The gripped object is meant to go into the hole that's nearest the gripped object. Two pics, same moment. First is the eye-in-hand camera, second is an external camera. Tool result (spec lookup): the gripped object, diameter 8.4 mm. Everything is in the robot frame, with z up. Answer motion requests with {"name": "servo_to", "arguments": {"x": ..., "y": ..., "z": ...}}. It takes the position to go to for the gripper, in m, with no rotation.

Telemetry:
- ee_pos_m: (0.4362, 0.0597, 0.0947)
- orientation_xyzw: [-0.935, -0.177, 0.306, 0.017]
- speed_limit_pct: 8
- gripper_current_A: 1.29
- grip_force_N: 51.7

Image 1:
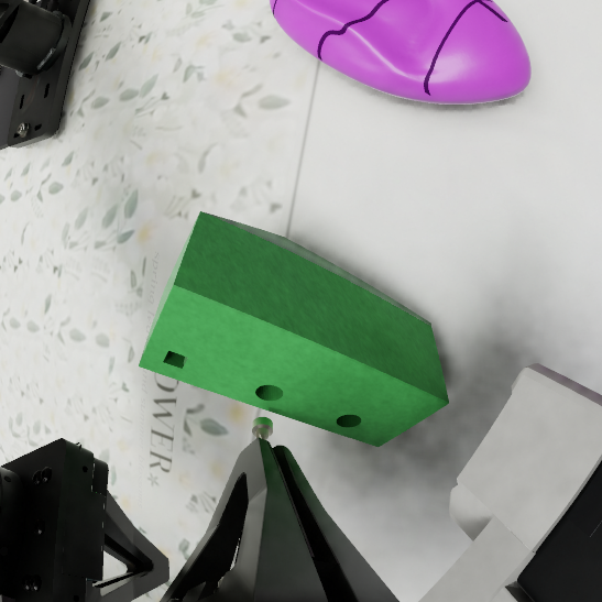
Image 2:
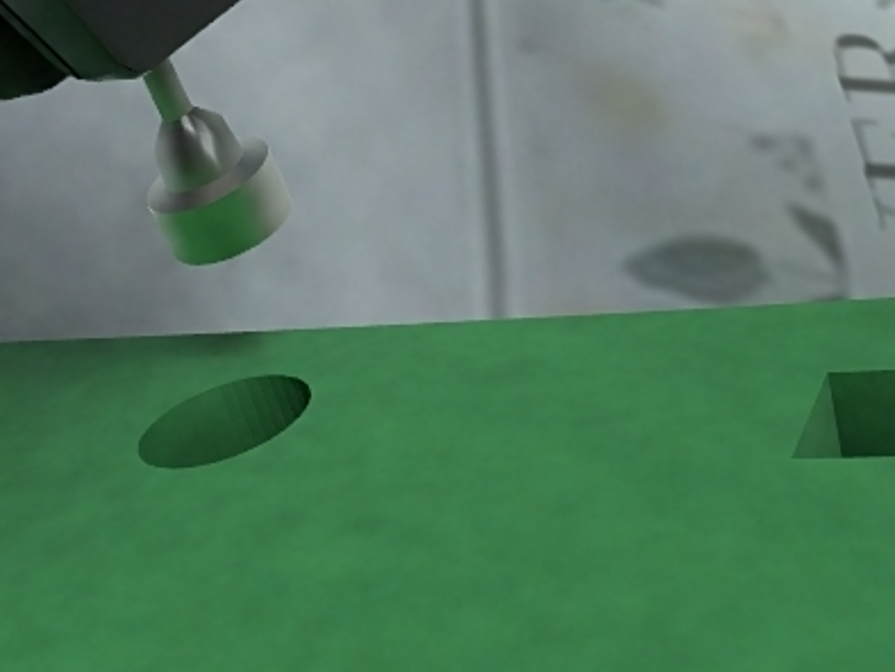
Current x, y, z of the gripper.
(0.4362, 0.0597, 0.0947)
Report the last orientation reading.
[-0.935, -0.177, 0.306, 0.017]
